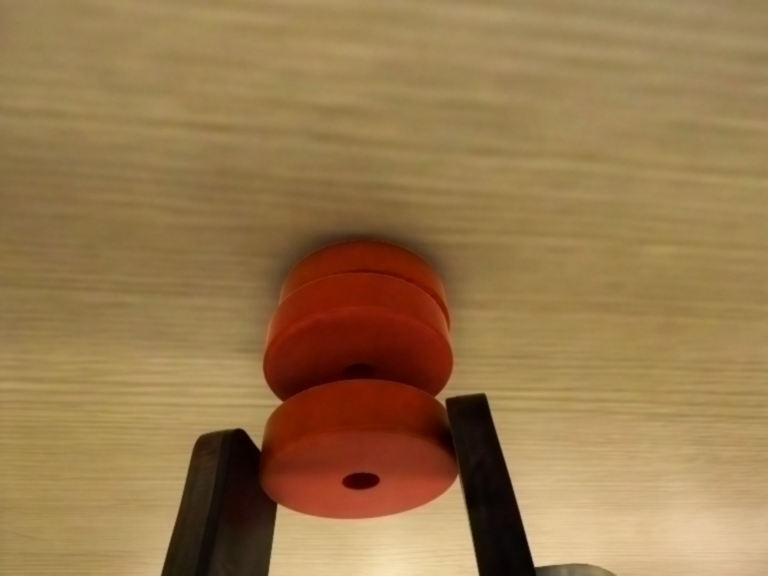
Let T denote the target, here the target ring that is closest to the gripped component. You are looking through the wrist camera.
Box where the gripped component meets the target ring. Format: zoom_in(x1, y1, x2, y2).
zoom_in(140, 176, 540, 576)
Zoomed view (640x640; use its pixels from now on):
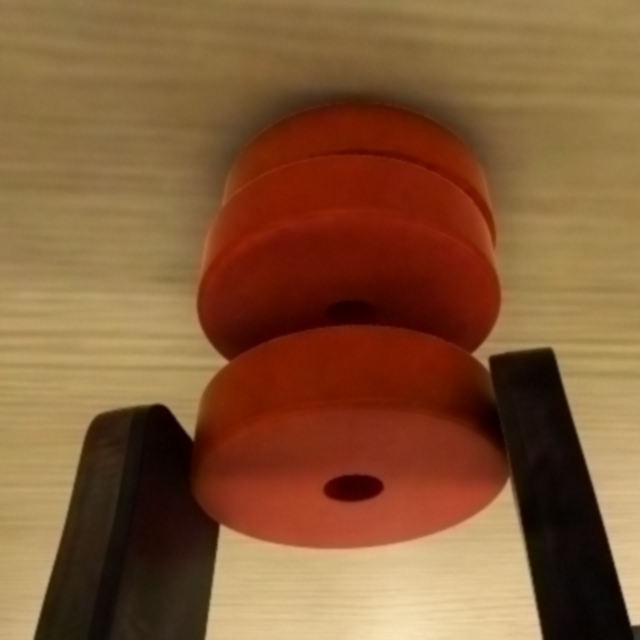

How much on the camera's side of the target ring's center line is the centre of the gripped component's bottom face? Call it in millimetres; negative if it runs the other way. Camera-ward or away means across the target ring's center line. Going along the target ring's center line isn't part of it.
-9.3

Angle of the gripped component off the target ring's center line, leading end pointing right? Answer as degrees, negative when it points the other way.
-1
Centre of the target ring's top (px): (351, 318)
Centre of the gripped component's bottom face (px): (350, 410)
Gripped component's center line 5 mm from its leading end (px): (351, 448)
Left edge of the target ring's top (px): (196, 322)
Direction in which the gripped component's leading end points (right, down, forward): [-0.06, -0.69, 0.72]
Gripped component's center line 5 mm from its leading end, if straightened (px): (351, 448)
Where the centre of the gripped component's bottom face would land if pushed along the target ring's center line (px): (349, 362)
